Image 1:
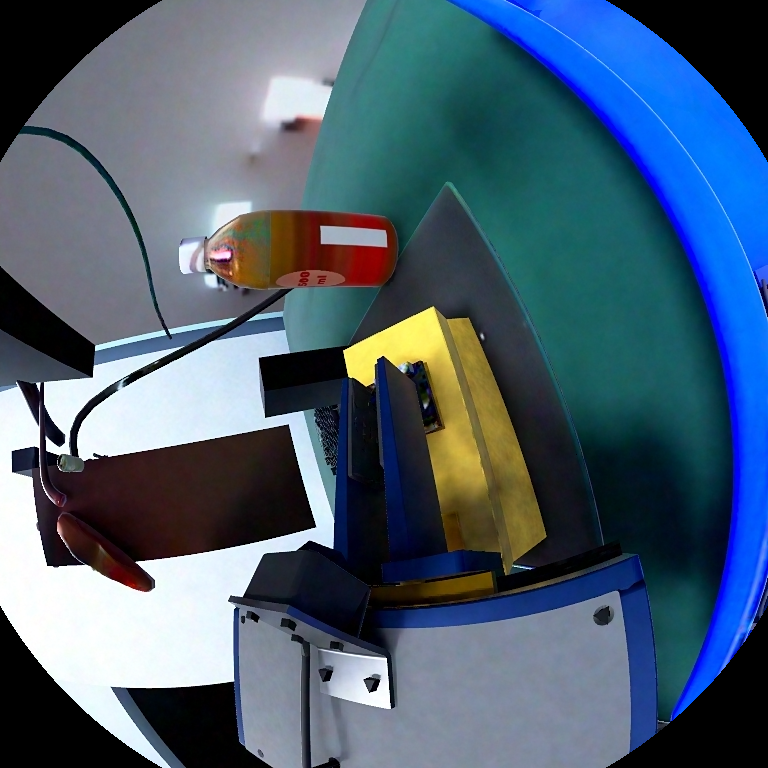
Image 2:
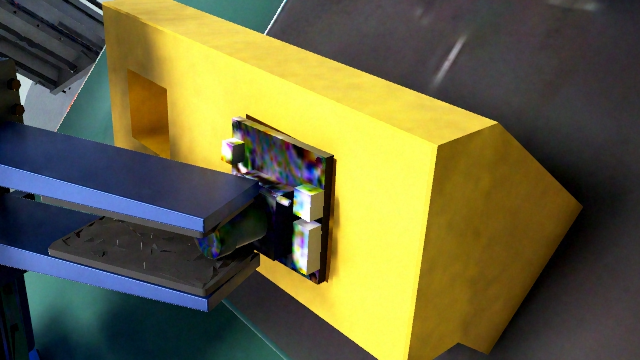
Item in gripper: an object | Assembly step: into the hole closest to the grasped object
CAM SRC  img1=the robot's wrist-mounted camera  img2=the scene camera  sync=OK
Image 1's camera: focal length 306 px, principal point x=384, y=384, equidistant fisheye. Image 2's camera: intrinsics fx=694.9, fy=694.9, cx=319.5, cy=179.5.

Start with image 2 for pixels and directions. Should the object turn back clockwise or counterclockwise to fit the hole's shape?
clockwise

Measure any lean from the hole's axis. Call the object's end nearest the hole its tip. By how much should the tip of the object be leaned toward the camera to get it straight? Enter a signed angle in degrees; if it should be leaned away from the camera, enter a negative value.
4°

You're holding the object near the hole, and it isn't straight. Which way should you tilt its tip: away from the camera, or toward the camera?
toward
